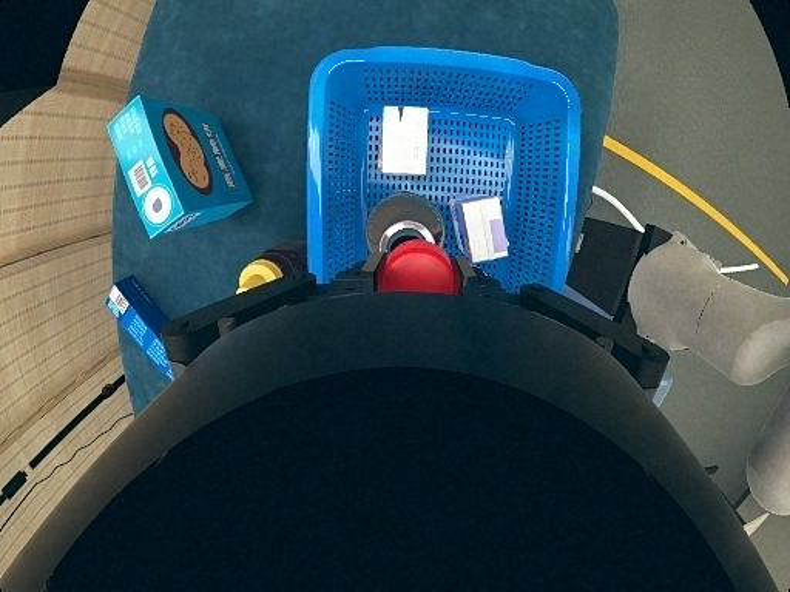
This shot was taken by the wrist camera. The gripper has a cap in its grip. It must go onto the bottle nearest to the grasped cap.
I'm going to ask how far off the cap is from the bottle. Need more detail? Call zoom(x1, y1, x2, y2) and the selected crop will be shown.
zoom(330, 180, 490, 340)
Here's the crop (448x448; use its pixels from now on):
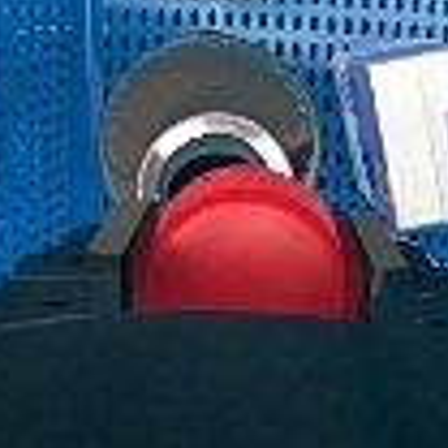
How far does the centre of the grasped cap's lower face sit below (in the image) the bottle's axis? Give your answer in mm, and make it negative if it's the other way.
+2
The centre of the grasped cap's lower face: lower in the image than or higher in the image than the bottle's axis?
Lower
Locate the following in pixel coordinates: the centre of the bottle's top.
[218, 207]
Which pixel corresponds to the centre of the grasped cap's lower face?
[246, 258]
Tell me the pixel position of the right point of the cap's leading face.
[340, 260]
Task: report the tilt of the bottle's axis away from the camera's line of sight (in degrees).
12
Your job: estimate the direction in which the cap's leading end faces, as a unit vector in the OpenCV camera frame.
[0.07, -0.35, 0.94]
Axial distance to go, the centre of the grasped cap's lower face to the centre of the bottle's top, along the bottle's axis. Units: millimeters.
Unclear from nearly end-on: probably 24 to 43 mm. A look from the side would help.
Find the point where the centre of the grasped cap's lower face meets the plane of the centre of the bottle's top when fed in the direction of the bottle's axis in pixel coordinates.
[236, 216]
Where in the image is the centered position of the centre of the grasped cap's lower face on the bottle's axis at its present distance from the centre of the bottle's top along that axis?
[223, 248]
